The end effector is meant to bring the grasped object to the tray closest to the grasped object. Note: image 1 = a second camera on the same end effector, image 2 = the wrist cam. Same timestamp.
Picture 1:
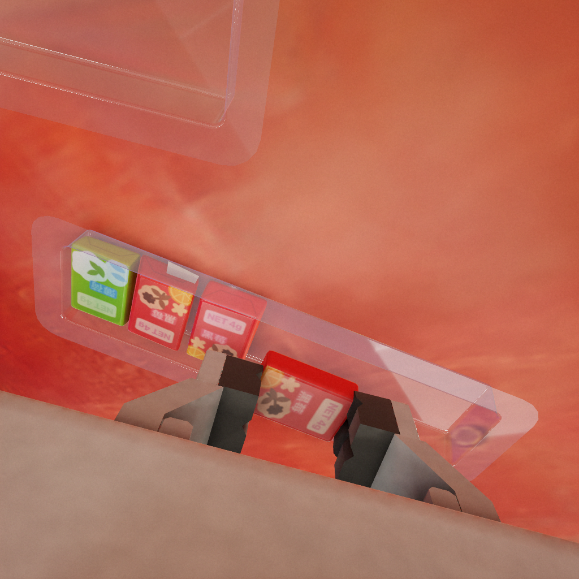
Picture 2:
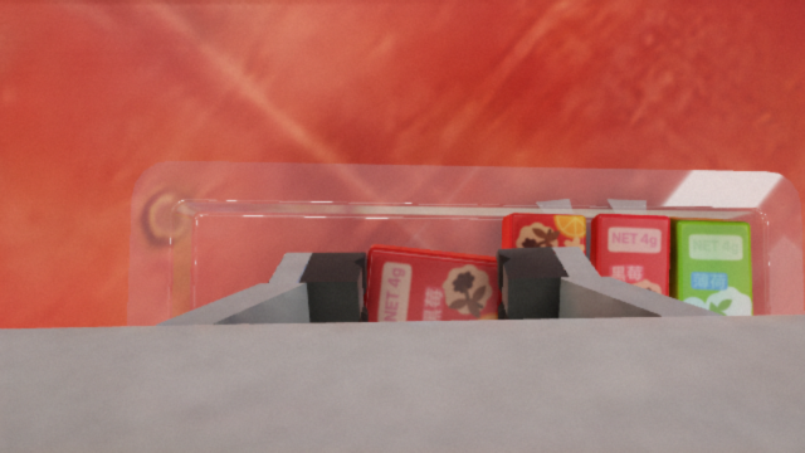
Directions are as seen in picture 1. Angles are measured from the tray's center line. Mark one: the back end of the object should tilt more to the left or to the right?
left
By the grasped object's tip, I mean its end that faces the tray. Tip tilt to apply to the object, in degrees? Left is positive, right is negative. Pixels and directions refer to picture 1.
-6.2°
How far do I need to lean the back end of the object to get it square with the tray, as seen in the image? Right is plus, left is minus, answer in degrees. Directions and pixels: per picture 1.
-6.2°
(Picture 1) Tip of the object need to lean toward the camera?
Yes
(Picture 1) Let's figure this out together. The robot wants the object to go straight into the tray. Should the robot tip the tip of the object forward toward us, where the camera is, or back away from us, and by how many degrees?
Forward toward us, 10.5 degrees.
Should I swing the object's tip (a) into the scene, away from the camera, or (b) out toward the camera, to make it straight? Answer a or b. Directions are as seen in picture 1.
b
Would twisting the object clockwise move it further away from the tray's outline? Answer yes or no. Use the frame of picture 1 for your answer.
Yes
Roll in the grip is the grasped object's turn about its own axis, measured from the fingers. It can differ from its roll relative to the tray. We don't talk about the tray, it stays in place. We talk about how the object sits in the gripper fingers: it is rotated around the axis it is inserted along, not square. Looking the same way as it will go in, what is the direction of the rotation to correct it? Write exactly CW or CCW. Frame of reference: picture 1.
CCW
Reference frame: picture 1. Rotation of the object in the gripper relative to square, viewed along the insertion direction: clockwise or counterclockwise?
Clockwise
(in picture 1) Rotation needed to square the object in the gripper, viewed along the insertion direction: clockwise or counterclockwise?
Counterclockwise
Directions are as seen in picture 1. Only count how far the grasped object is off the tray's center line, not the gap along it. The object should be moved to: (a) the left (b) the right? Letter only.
a
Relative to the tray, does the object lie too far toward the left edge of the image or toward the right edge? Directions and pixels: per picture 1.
It lies too far toward the right edge.
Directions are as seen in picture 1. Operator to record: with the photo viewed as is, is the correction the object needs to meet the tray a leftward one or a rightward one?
Leftward
